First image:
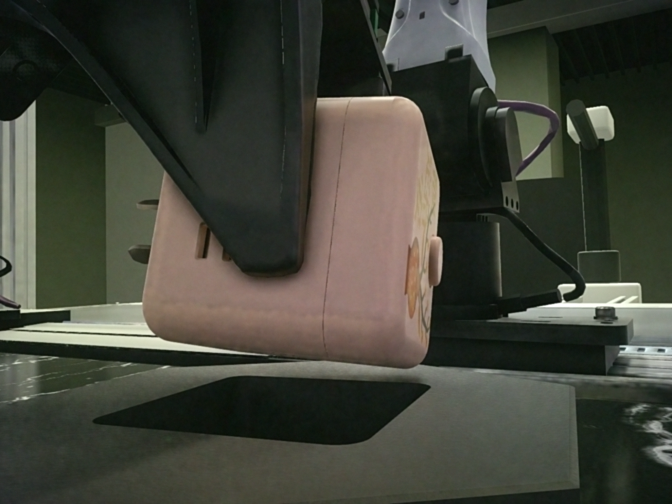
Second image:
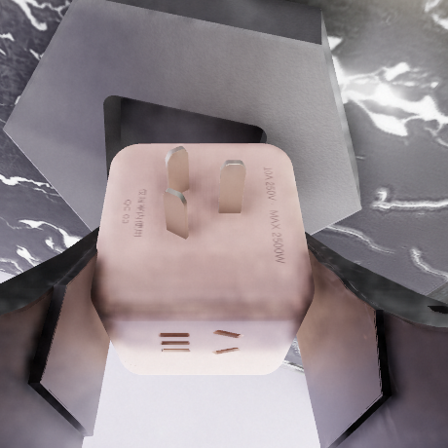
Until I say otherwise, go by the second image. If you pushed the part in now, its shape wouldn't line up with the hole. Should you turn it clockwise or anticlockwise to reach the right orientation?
Turn it clockwise.
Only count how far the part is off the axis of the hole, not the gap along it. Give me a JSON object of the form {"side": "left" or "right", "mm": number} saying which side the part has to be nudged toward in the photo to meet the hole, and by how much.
{"side": "left", "mm": 11}
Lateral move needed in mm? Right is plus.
-11 mm
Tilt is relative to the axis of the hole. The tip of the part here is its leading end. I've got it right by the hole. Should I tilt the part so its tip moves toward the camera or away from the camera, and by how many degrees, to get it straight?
Tip away from the camera, 3°
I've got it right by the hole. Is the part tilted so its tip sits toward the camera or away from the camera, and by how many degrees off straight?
Tip toward the camera, 3°
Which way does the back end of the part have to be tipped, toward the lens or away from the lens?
Toward the lens
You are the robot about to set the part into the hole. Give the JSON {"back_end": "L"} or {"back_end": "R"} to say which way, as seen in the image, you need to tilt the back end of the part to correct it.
{"back_end": "L"}
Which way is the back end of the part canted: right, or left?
It's canted right.
